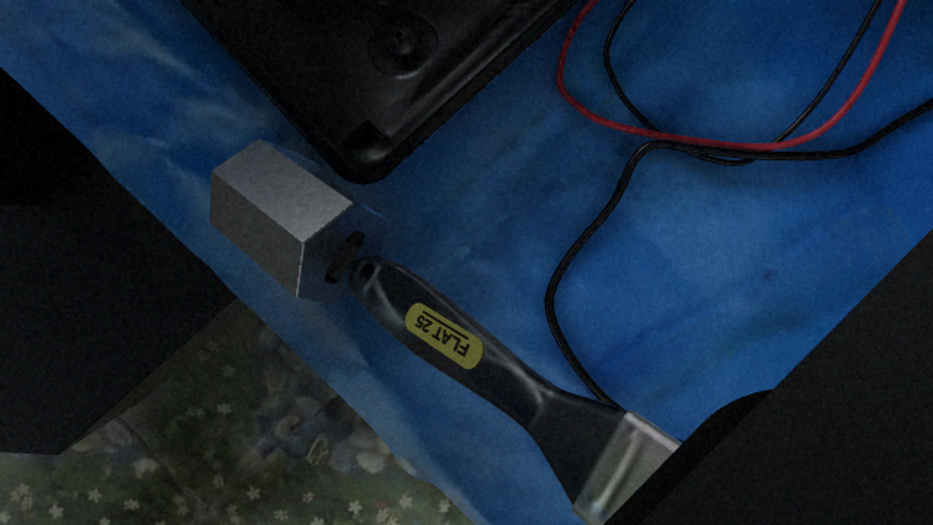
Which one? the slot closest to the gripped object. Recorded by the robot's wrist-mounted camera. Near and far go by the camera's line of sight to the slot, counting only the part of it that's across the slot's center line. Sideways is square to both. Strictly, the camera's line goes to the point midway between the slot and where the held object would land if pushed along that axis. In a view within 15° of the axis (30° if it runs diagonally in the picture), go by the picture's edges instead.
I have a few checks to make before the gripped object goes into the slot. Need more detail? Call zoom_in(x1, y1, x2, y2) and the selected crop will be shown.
zoom_in(290, 140, 560, 410)
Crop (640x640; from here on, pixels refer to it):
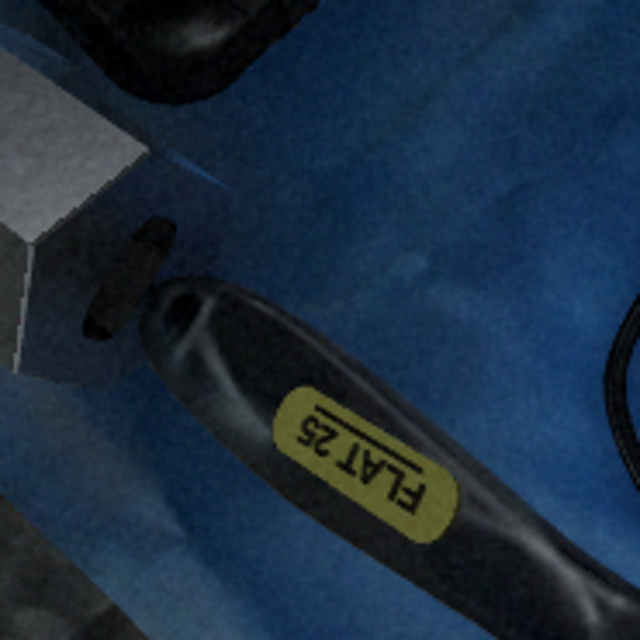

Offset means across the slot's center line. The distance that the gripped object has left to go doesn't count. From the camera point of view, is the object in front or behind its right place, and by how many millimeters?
Behind, 6.9 mm

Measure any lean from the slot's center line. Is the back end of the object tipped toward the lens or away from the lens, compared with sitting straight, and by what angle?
Toward the lens, 15°

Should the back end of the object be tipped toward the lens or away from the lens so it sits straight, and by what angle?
Away from the lens, 15°

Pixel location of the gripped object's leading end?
(154, 301)

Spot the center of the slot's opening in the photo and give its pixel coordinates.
(129, 279)

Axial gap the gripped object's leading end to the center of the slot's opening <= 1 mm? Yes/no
yes

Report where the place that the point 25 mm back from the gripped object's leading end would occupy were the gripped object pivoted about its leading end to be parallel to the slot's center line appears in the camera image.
(265, 387)

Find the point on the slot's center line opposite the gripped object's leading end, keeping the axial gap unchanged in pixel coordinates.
(133, 282)

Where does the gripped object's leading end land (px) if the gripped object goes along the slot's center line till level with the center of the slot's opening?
(150, 298)
